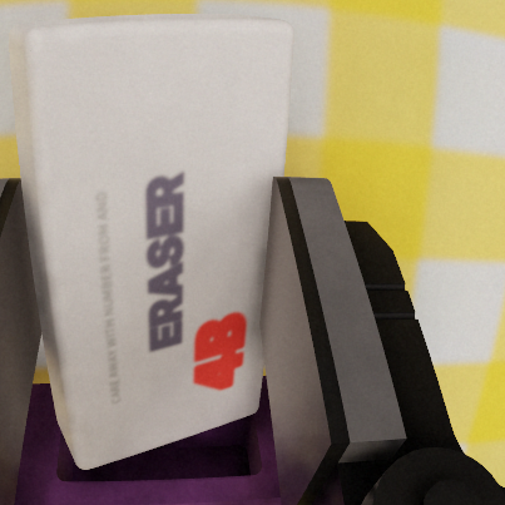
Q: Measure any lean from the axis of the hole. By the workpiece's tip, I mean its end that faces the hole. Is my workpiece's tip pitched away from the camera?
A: No.

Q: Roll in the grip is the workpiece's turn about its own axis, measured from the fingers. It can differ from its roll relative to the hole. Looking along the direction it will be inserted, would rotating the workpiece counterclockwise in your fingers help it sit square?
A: No

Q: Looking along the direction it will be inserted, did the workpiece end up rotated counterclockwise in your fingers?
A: Yes

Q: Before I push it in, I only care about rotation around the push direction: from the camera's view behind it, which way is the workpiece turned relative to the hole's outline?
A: Counterclockwise

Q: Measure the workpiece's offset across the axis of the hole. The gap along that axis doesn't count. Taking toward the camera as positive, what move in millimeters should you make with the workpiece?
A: 2.3 mm

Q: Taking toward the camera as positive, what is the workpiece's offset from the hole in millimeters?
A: -2.3 mm

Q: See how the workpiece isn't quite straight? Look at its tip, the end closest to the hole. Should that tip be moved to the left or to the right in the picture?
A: Right
